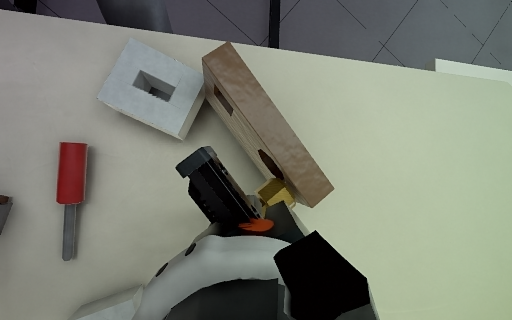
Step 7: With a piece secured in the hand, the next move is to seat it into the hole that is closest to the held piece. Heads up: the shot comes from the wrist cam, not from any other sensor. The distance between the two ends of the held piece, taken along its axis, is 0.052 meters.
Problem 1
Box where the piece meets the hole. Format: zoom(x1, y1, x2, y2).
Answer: zoom(220, 110, 360, 250)
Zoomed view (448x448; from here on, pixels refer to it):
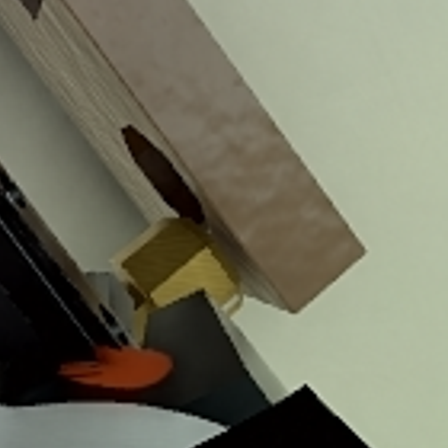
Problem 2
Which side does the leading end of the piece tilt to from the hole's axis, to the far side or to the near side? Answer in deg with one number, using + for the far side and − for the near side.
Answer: 2
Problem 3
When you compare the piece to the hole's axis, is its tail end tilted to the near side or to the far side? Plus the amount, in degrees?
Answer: Near side, 2°
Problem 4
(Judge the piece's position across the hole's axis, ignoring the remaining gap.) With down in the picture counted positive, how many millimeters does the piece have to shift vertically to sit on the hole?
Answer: -21 mm
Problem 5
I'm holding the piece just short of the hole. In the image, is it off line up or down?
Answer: down
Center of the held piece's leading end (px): (210, 253)
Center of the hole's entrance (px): (163, 179)
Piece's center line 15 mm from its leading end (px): (162, 293)
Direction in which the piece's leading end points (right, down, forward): [0.78, -0.60, 0.21]
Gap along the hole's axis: 2 mm
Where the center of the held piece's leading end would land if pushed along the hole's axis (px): (217, 247)
